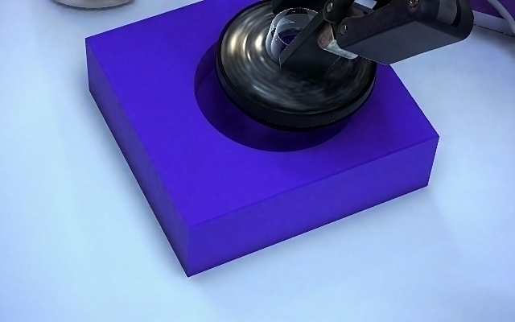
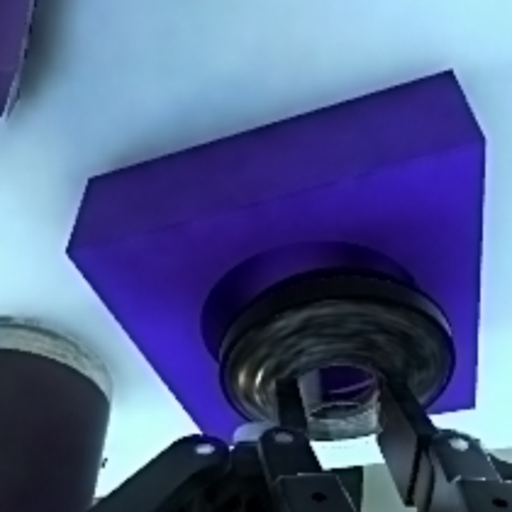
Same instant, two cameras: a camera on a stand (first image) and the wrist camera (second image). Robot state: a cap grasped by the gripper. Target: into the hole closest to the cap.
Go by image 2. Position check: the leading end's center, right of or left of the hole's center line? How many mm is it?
Right, 6.6 mm

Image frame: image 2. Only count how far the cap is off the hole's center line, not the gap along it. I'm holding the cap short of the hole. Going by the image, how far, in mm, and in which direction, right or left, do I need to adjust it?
6.6 mm, left

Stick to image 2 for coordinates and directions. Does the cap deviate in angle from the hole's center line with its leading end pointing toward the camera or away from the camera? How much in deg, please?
Away, 1 deg

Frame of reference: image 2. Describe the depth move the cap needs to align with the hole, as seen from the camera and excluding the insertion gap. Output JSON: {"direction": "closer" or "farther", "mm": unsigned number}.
{"direction": "farther", "mm": 5.8}

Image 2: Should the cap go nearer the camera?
No
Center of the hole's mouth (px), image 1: [277, 85]
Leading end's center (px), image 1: [294, 75]
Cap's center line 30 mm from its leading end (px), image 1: [300, 33]
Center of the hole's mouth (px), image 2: [311, 329]
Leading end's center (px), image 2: [331, 345]
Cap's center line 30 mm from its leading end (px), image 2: [339, 417]
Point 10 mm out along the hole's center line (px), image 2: [312, 350]
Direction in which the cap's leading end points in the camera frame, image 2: [0.00, -0.79, 0.62]
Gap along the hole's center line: 13.2 mm
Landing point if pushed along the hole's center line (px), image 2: [328, 317]
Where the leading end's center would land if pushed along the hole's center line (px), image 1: [292, 92]
